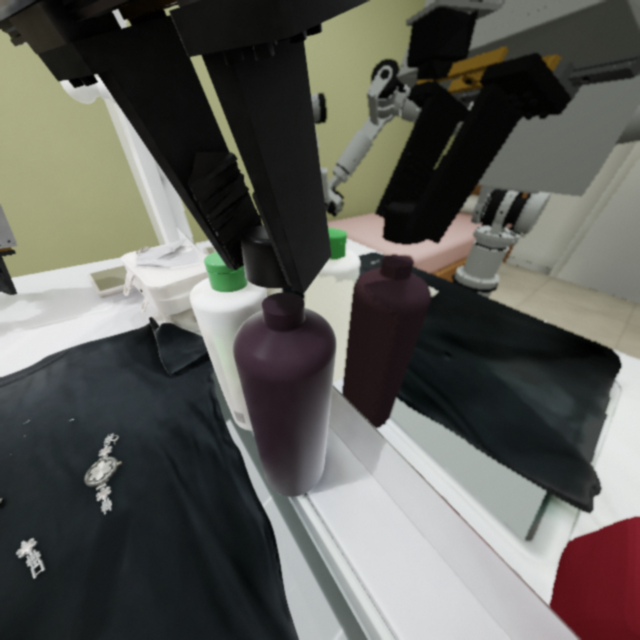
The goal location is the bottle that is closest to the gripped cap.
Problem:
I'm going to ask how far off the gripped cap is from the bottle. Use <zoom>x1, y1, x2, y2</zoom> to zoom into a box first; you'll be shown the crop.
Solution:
<zoom>230, 240, 330, 340</zoom>
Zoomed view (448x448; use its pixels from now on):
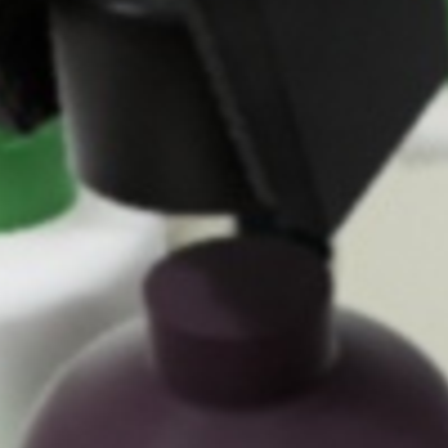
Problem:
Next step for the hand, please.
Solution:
Swing the gripped cap's top 2° left and 3° toward the camera, pivoting on its lower end. Shift the gripped cap 2.2 mm right. Then slide it straight on.
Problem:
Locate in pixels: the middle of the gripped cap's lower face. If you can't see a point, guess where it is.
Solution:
[210, 157]
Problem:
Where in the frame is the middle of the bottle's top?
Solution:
[239, 282]
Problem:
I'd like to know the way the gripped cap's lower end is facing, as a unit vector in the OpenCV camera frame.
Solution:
[-0.05, 0.83, 0.56]
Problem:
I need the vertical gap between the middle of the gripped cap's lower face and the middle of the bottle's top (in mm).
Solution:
18.9 mm
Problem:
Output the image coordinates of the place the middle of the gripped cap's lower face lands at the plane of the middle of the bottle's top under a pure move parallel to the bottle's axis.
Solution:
[222, 284]
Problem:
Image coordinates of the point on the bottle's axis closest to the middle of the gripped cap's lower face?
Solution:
[229, 155]
